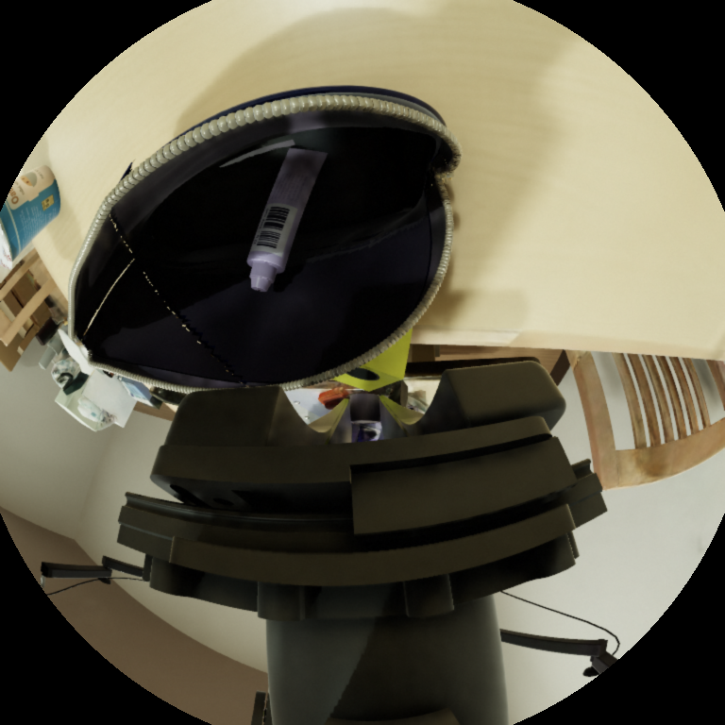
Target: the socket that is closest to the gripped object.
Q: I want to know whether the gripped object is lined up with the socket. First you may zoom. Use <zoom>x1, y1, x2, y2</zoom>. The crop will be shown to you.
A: <zoom>320, 340, 420, 440</zoom>
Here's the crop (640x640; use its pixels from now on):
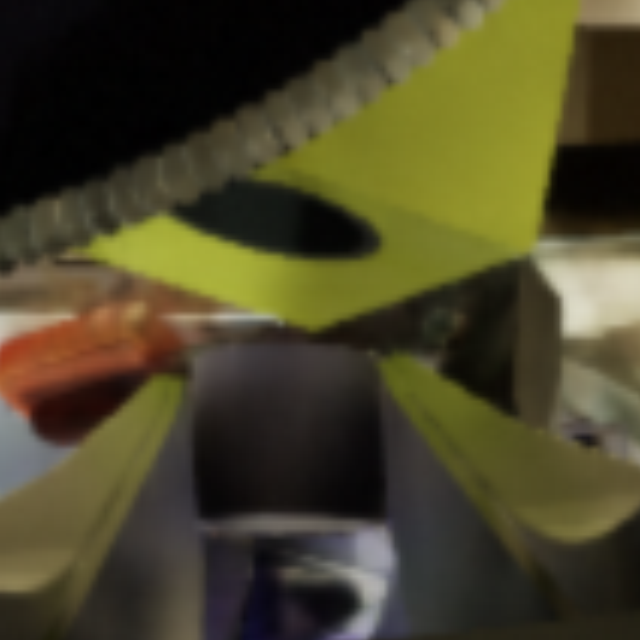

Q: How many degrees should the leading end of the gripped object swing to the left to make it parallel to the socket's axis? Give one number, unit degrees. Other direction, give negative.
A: -12

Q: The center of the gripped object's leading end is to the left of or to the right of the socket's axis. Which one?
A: Right

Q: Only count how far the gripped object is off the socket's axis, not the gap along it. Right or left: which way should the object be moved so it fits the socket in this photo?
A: left
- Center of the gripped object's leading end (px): [290, 363]
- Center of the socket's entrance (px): [264, 218]
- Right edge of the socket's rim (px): [364, 242]
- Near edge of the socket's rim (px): [270, 187]
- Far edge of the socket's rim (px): [259, 246]
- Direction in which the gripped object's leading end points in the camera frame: [0.02, -0.94, 0.33]
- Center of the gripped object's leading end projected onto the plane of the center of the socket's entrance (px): [318, 243]
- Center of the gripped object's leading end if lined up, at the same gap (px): [234, 341]
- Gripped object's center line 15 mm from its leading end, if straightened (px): [252, 522]
